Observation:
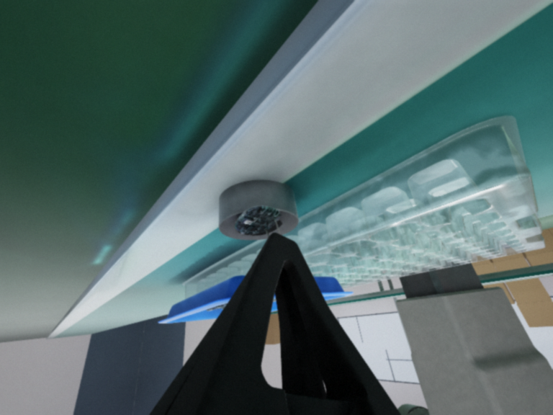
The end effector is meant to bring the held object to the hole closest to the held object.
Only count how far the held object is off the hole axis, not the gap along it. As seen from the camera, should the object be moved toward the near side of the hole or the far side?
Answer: far
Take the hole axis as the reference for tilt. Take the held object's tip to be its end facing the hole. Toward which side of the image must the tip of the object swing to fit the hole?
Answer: Right
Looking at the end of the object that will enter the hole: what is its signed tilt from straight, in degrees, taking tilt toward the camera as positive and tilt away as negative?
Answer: -8°
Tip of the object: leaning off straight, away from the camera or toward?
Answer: Away
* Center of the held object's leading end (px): (257, 219)
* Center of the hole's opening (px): (259, 227)
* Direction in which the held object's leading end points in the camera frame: [-0.20, -0.80, 0.56]
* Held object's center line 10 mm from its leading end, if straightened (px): (259, 238)
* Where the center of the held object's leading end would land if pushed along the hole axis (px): (257, 216)
